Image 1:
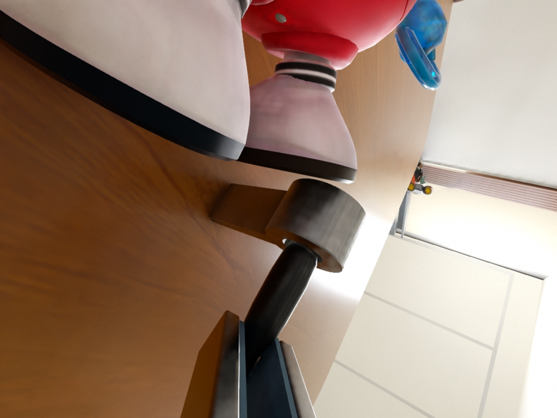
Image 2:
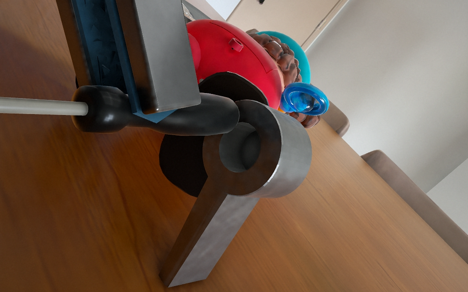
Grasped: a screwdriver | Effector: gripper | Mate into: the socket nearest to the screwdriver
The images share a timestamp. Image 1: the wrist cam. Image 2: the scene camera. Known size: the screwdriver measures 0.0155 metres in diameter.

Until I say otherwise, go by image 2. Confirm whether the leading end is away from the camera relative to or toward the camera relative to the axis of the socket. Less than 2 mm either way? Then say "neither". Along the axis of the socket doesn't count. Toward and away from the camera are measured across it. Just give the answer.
away
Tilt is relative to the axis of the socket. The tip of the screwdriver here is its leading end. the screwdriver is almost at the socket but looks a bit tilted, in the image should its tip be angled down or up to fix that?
its tip should be angled down.
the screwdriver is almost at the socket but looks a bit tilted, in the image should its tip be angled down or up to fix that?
its tip should be angled down.
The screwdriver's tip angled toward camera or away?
away
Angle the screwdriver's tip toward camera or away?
toward
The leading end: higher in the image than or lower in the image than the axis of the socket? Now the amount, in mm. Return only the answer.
11.0 mm higher
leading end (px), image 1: (305, 247)
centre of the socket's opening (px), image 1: (302, 251)
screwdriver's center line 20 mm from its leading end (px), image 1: (280, 292)
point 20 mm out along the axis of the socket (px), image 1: (281, 291)
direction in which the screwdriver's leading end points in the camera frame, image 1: [0.50, -0.85, 0.15]
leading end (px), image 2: (228, 115)
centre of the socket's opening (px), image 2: (238, 147)
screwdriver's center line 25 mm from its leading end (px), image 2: (188, 113)
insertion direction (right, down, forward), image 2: [0.59, 0.14, 0.80]
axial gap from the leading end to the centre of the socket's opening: 1.5 mm
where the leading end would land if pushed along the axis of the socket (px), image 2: (231, 116)
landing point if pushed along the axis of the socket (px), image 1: (307, 244)
